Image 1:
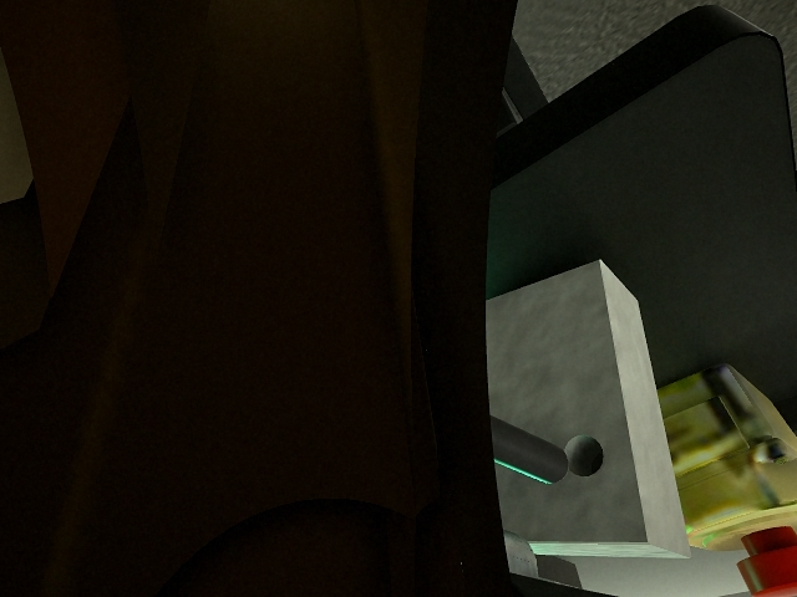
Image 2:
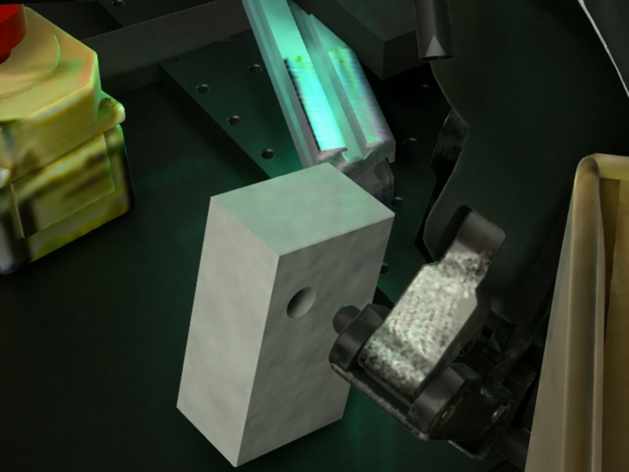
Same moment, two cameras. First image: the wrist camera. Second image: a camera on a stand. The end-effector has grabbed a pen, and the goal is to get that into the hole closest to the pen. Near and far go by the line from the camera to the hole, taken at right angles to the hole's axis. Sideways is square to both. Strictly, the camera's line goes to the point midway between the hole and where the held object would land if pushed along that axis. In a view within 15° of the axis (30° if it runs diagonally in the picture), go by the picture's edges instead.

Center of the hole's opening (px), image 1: (583, 455)
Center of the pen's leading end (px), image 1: (557, 466)
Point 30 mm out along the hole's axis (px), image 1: (524, 425)
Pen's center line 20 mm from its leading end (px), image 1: (498, 440)
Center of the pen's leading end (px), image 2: (340, 315)
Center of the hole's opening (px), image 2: (301, 302)
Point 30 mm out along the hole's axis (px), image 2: (370, 363)
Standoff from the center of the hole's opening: 15.0 mm
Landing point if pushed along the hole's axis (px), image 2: (305, 285)
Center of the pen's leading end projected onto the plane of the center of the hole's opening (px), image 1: (584, 479)

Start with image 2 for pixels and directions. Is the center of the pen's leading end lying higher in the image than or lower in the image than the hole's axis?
Higher

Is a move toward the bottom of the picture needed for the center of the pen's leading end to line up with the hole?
Yes

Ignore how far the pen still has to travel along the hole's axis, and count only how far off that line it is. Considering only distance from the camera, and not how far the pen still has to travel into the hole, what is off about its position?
It is too close to the camera

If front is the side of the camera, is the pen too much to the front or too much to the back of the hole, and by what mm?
Too much to the front, 4.1 mm.

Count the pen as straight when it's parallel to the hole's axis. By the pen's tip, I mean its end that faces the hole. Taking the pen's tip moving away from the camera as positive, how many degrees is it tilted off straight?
-12.2°
